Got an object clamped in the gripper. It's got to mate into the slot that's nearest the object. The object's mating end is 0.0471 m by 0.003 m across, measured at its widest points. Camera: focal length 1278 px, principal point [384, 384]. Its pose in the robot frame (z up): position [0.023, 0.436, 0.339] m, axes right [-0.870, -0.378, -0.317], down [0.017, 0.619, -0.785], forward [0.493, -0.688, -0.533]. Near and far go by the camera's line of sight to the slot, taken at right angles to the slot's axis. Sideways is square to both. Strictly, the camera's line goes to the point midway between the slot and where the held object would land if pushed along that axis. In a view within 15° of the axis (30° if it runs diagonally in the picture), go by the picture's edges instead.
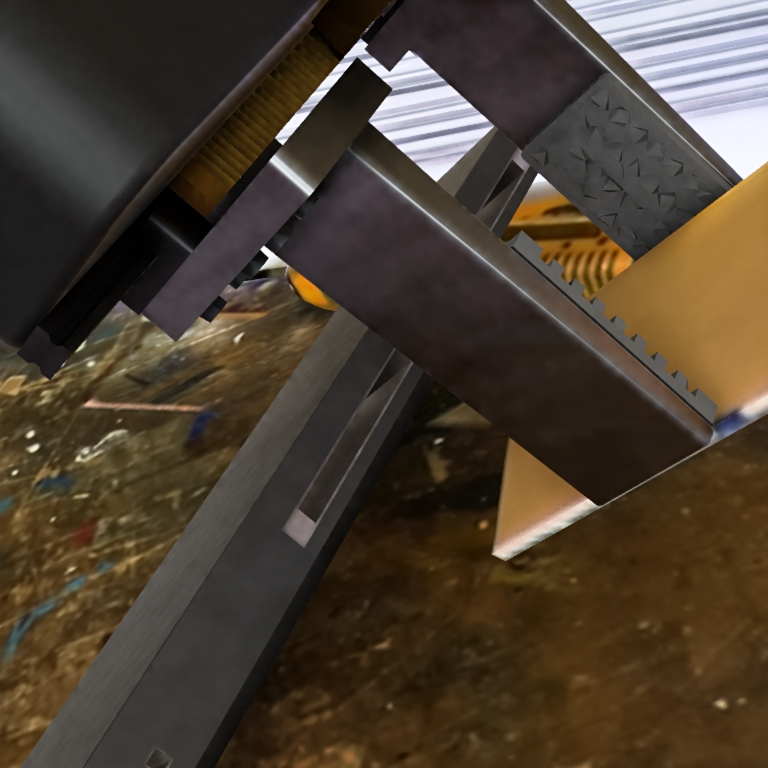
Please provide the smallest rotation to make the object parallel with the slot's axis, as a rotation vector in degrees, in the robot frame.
[0, 0, 0]

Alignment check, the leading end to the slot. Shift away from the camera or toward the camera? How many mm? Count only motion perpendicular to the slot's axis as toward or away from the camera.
6.3 mm toward

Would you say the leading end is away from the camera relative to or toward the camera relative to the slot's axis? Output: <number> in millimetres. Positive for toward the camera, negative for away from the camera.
-6.3

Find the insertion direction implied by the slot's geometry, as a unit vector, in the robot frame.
[0.83, 0.00, -0.55]

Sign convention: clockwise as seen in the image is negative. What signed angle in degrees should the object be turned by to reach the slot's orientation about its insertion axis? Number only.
-15

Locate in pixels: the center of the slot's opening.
[358, 430]

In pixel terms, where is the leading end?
[511, 449]

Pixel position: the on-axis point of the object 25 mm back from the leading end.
[601, 389]

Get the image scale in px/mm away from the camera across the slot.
3.8

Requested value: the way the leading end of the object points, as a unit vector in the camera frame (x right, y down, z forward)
[-0.54, 0.44, 0.71]

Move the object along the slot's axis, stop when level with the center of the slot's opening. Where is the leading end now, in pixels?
[436, 499]

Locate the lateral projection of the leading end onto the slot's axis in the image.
[429, 375]
